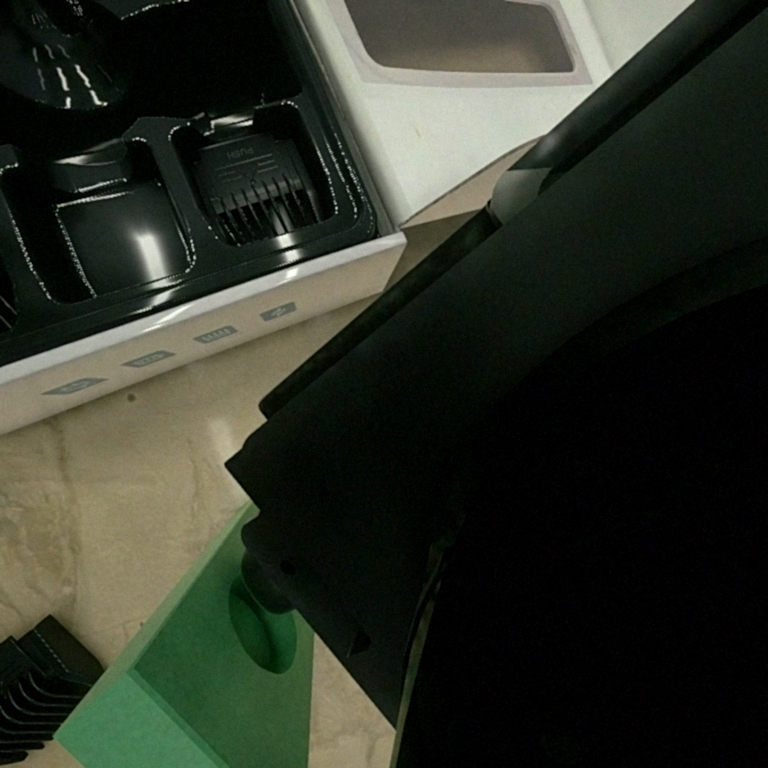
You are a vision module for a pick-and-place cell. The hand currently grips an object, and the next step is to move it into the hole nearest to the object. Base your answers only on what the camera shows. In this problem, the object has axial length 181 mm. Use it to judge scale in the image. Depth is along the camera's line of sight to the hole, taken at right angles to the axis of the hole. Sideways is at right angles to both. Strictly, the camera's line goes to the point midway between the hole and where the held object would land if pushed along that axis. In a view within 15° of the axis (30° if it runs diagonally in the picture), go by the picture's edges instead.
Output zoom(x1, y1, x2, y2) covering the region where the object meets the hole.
zoom(130, 430, 390, 690)
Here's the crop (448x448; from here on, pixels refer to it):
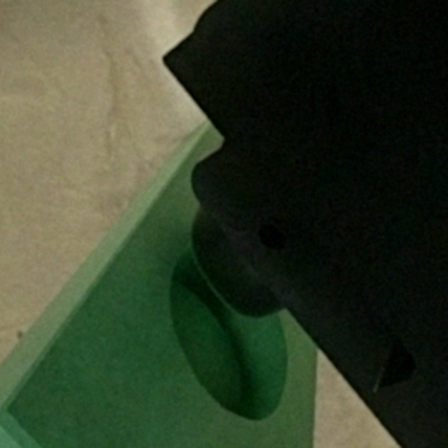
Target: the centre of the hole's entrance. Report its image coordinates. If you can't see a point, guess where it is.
(232, 320)
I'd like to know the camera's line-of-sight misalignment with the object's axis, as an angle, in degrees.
70.2
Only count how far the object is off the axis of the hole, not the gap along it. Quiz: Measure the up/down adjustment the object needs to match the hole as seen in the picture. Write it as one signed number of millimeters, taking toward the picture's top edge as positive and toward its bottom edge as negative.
-8.8 mm
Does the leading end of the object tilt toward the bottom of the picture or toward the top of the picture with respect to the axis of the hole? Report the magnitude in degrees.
0.0°
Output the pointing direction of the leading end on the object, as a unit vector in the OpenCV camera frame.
[-0.76, 0.59, -0.28]
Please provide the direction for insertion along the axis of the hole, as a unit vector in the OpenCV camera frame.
[-0.76, 0.63, -0.18]
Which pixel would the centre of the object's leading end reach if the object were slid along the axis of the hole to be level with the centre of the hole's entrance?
(209, 277)
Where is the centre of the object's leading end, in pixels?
(218, 269)
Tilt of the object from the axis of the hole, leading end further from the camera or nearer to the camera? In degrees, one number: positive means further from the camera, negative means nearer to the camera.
-6.0
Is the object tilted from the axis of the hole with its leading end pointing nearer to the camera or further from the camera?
Nearer
